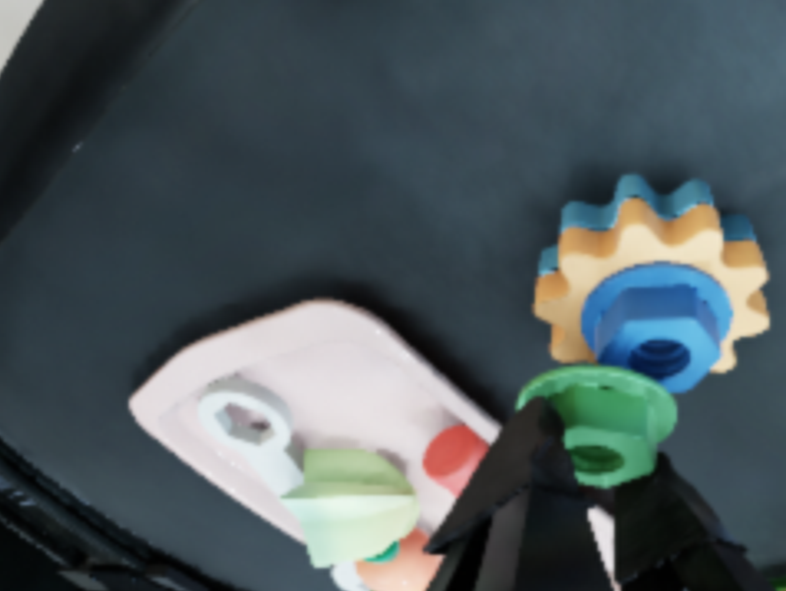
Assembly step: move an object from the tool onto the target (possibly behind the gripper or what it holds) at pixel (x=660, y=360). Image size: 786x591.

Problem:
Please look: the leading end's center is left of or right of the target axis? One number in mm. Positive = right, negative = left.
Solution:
-13.7

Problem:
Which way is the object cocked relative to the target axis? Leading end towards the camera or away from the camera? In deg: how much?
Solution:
4° towards

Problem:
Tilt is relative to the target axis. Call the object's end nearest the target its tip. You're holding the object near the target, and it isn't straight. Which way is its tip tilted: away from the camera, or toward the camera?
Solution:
toward

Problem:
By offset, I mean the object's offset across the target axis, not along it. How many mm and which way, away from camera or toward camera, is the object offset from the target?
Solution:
9.3 mm away from the camera.

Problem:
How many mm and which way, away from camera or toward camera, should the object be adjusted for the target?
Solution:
9.3 mm toward the camera.

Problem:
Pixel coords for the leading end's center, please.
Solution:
(596, 410)

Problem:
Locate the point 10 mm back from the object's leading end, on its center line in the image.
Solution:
(593, 450)

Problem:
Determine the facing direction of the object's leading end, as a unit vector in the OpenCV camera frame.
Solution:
[0.13, -0.64, 0.76]

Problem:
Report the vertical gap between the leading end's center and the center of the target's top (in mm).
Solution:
5.8

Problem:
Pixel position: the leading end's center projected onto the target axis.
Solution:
(661, 381)

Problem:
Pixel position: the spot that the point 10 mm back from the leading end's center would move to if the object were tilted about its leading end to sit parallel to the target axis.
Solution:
(595, 448)

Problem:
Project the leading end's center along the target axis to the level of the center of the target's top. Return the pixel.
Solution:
(597, 389)
